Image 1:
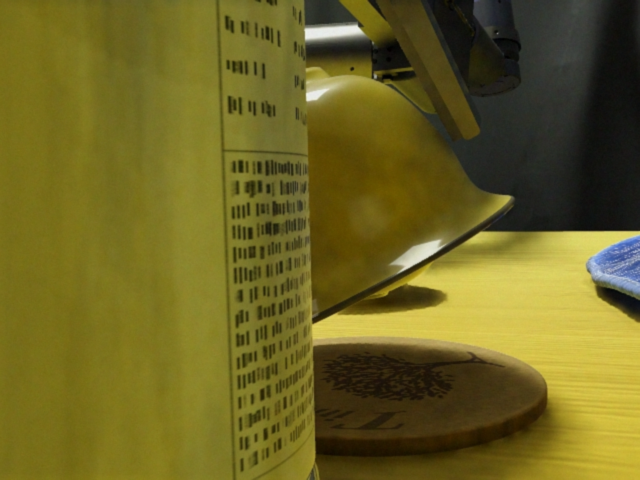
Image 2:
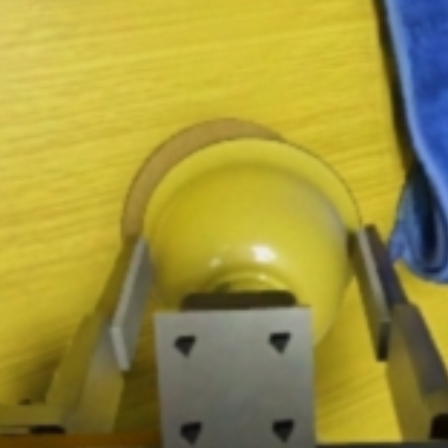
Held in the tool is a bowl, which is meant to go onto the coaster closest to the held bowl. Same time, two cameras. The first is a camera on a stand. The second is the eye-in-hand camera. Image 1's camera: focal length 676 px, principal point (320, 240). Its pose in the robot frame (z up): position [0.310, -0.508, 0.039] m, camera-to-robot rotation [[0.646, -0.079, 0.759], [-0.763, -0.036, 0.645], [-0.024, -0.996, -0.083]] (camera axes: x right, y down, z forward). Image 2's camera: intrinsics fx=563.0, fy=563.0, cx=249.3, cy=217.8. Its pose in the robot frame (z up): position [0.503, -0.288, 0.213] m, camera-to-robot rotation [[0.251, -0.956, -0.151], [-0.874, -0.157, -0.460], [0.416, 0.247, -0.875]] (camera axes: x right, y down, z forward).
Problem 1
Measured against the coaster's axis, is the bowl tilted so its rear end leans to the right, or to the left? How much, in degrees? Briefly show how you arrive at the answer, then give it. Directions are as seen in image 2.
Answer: Leading end at (251, 243)
30 mm back along its center line: (250, 279)
If it were straight, that would be at (285, 266)
The difference has a component of 31.9 px to the left
At about 2.5 px/mm, that's 31.9 / 2.5 = 12.8 mm
Its rear end leans asin(12.8 / 30) = 25° that way, so its leading end points to the right
=> 25° left

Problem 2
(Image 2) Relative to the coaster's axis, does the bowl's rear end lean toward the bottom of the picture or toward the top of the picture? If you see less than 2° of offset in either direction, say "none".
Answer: down

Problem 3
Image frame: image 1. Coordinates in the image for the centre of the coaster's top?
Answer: (368, 373)

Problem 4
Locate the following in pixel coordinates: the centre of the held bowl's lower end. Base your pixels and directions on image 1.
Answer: (363, 277)

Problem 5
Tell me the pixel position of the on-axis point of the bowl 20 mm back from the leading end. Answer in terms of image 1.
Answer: (330, 213)

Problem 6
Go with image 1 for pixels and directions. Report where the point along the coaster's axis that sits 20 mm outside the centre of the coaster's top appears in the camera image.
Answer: (367, 303)

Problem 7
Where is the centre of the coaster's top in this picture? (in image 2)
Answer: (227, 225)

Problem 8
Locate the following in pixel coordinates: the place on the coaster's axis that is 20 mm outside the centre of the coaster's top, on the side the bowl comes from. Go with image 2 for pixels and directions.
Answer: (245, 237)

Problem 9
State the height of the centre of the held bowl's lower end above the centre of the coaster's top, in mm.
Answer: 27.2

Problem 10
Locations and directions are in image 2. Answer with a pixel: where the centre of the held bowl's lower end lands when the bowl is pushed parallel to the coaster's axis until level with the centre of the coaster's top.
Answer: (226, 226)

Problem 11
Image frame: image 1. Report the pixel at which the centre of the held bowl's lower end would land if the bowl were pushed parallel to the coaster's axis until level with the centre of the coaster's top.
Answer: (365, 373)
